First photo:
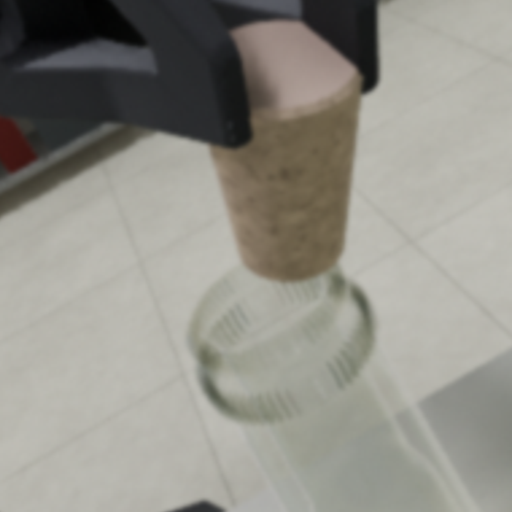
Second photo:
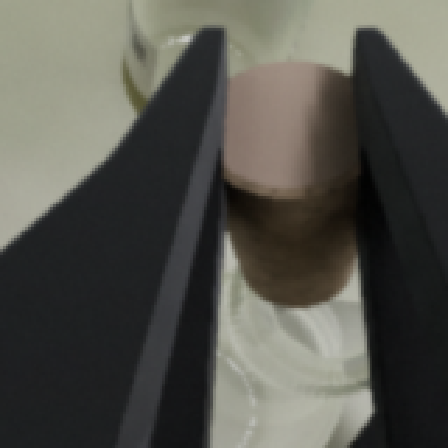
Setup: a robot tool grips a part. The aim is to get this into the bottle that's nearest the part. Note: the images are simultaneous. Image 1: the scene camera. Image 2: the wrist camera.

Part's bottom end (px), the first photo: (291, 247)
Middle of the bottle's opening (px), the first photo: (259, 297)
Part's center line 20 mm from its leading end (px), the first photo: (283, 145)
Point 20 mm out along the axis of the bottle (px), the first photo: (203, 199)
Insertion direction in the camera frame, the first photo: [0.38, 0.75, 0.54]
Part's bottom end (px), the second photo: (297, 263)
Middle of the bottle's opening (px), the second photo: (339, 294)
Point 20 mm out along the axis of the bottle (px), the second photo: (374, 266)
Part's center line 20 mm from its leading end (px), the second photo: (293, 185)
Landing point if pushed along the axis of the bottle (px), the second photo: (289, 273)
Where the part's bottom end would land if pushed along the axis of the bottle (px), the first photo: (307, 278)
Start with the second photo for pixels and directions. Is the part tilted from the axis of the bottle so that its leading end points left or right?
Right
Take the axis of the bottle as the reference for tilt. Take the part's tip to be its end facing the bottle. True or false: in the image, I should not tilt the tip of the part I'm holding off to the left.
False
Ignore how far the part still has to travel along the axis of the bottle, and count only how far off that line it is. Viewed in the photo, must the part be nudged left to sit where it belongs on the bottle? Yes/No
No
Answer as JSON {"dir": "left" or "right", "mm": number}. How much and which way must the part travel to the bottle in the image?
{"dir": "right", "mm": 7.8}
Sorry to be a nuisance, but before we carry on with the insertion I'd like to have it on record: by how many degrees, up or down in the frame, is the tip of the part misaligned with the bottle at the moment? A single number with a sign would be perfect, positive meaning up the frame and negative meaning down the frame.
-19°
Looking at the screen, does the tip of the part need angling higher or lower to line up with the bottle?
Higher
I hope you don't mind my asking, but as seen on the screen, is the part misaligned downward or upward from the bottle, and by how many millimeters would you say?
Upward, 3.2 mm
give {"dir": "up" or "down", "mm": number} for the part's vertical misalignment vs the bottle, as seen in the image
{"dir": "up", "mm": 3.2}
